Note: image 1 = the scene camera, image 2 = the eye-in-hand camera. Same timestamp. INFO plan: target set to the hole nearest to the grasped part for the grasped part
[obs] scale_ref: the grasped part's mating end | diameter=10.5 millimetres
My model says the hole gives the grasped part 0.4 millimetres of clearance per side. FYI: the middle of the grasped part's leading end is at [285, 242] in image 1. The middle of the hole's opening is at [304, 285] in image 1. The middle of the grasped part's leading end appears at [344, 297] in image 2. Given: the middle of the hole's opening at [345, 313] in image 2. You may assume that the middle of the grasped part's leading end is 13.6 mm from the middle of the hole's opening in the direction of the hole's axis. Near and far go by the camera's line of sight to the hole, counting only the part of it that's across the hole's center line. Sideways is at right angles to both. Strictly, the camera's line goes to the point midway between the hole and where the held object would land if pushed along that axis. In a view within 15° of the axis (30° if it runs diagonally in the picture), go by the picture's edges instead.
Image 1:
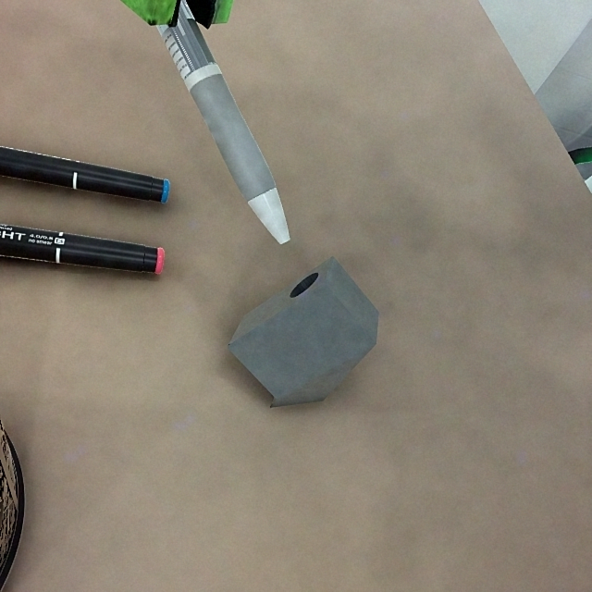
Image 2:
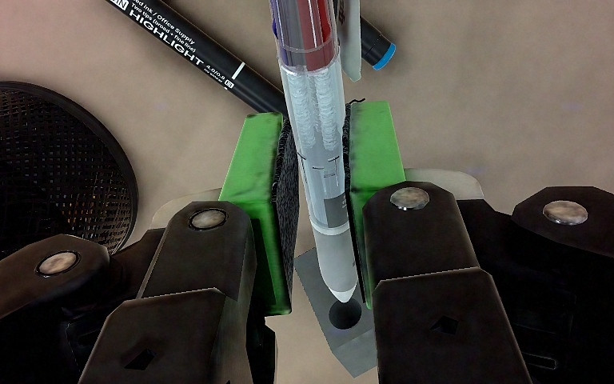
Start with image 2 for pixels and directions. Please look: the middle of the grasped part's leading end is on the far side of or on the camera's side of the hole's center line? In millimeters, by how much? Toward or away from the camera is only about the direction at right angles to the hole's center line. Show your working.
Image 2: leading end at [344, 297], hole at [345, 313]
Image 1: leading end at [285, 242], hole at [304, 285]
Let g be the gap along the axis, d the offset away from image 2's camera, and s the offset to the right in image 2
s ≈ 2.6 mm
In image 2 it looks 3.9 mm out along the axis: 0.51 g + 0.86 d - 0.01 s = 3.9
In image 1 it looks 13.5 mm out along the axis: 0.96 g + 0.08 d + 0.25 s = 13.5
Solving: g = 13.7 mm, d = -3.5 mm
Final answer: Camera's side, 3.5 mm
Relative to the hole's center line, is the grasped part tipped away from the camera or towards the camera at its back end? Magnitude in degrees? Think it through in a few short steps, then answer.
Leading end at [344, 297]
50 mm back along its center line: [332, 216]
If it were straight, that would be at [282, 208]
The difference has a component of 30.6 px towards the camera
At about 3.14 px/mm, that's 30.6 / 3.14 = 9.7 mm
Its back end leans asin(9.7 / 50) = 11° that way, so its leading end points away from the camera
Final answer: Towards, 11 degrees
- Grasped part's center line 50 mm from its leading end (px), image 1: [206, 85]
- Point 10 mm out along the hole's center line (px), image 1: [283, 260]
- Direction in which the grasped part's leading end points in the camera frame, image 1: [0.45, 0.88, 0.16]
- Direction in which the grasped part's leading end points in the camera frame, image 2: [0.11, 0.54, 0.84]
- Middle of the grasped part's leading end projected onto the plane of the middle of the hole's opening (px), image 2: [357, 316]
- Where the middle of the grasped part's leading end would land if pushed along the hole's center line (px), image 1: [313, 275]
